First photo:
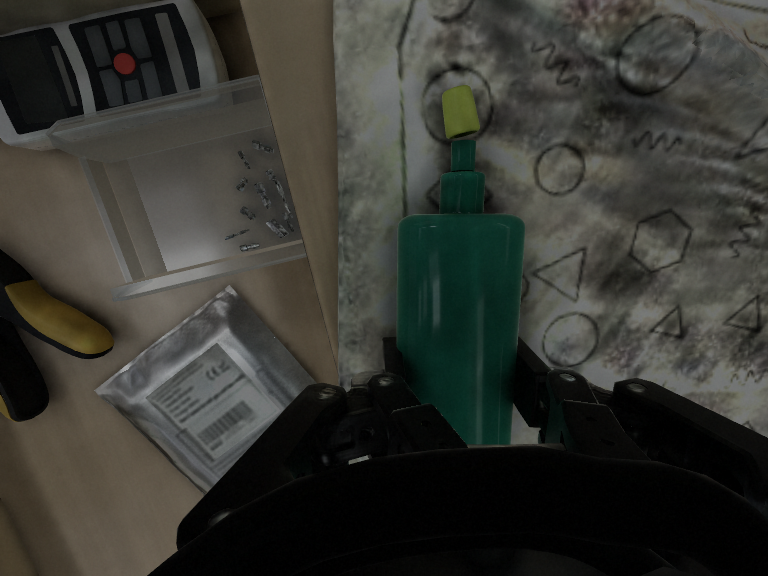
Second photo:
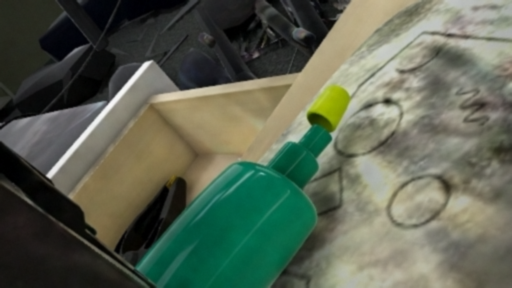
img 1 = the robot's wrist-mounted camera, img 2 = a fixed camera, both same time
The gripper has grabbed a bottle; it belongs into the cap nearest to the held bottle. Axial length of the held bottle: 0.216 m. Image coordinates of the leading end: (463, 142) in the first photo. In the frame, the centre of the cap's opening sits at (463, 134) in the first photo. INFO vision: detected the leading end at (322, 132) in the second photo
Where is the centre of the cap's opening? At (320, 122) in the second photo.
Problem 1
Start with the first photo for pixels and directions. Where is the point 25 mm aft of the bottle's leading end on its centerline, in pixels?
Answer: (461, 213)
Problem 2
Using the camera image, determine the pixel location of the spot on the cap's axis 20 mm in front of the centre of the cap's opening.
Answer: (472, 192)
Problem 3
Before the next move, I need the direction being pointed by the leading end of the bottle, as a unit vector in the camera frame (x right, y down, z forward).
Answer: [0.00, -0.98, -0.19]
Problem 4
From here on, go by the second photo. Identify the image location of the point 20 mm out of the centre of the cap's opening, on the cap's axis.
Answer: (292, 165)
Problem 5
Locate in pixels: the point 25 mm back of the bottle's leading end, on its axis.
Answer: (277, 184)
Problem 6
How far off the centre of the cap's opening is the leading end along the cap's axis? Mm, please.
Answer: 2 mm
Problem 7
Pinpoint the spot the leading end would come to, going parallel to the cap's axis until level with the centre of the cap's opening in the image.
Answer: (325, 128)
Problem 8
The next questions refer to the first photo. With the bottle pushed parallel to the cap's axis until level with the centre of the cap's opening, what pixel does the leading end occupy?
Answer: (462, 135)
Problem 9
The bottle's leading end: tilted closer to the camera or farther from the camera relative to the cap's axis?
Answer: farther
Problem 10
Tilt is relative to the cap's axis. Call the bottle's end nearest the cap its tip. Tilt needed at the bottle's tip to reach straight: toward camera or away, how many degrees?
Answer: Toward, 4.2°
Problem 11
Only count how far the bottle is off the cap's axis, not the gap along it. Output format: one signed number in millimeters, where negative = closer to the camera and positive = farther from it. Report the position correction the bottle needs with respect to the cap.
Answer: -3
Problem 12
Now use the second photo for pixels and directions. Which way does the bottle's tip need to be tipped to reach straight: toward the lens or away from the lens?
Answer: Away from the lens, by 9.7°.
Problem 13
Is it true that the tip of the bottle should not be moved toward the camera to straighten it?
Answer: Yes
